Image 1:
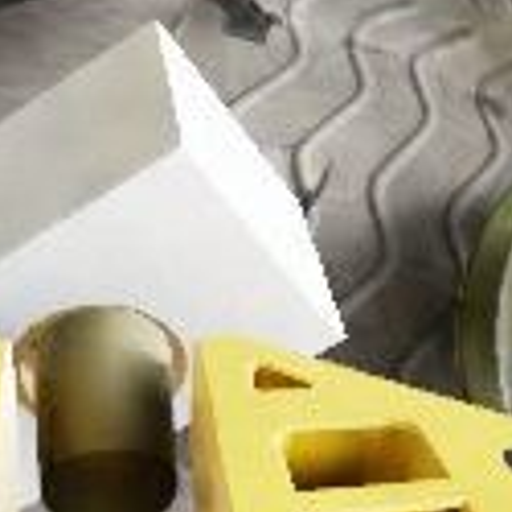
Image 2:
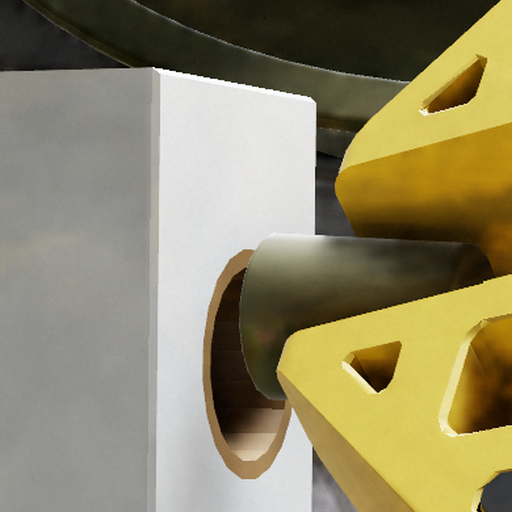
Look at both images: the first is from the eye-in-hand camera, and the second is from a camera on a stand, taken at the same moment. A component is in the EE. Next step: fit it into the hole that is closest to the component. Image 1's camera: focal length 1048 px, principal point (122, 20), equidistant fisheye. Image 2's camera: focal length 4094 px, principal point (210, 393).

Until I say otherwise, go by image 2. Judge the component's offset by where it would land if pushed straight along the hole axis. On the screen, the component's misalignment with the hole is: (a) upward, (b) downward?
(a) upward
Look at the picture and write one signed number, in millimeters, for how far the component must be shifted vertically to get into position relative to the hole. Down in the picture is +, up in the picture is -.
+4.0 mm
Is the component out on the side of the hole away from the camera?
No
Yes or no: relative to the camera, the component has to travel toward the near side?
No
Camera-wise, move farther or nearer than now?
Farther
